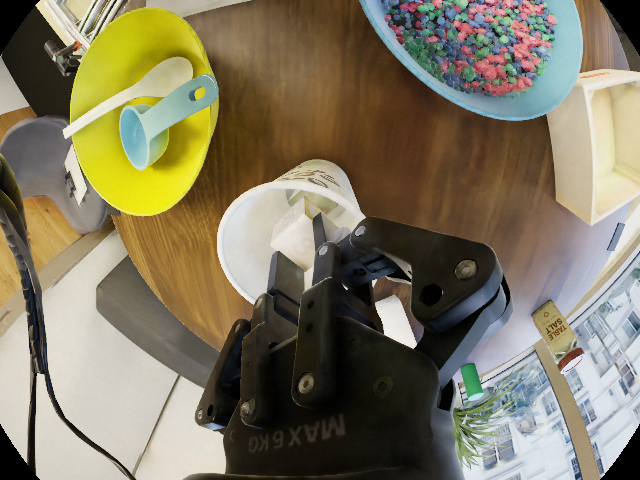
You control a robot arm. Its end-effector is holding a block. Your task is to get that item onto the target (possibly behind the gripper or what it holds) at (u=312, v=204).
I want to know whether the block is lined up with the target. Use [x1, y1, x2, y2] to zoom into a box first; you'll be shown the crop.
[270, 160, 380, 270]
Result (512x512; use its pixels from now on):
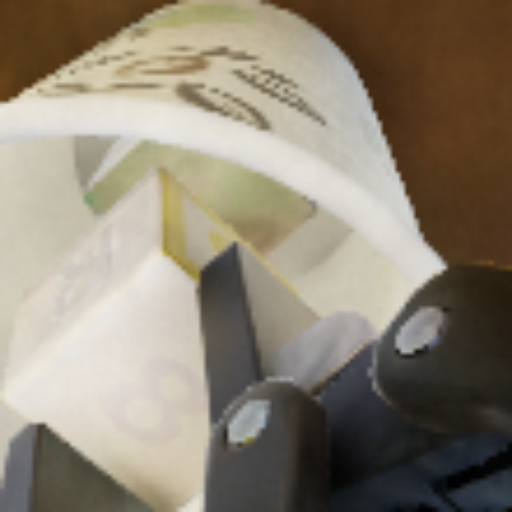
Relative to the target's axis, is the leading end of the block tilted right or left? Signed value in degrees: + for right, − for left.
-9
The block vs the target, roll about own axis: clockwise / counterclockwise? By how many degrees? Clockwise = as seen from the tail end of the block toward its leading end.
0°
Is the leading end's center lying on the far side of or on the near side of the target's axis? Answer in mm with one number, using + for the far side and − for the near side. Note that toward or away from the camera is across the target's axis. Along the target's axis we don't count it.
+1
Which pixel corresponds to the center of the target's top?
(198, 206)
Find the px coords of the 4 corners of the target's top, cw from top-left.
(76, 200), (200, 87), (323, 213), (197, 316)
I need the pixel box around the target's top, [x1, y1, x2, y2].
[76, 87, 323, 316]
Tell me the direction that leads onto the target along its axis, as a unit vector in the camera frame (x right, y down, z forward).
[0.10, -0.51, 0.86]
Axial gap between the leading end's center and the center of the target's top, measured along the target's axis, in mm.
33 mm
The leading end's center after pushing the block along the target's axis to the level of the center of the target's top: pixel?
(189, 206)
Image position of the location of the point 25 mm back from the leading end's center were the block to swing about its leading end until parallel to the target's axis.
(129, 380)
